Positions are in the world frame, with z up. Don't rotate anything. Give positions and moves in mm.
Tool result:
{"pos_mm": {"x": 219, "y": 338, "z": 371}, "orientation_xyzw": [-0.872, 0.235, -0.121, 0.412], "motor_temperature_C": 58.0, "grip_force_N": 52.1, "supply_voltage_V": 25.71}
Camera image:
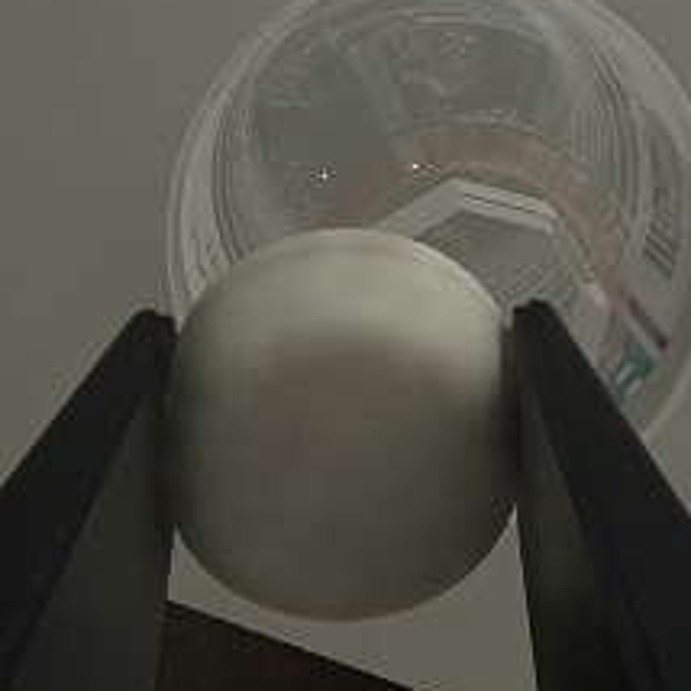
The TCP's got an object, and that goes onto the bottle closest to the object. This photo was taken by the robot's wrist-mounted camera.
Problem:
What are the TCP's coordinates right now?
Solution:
{"x": 219, "y": 338, "z": 371}
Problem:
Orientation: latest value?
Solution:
[-0.872, 0.235, -0.121, 0.412]
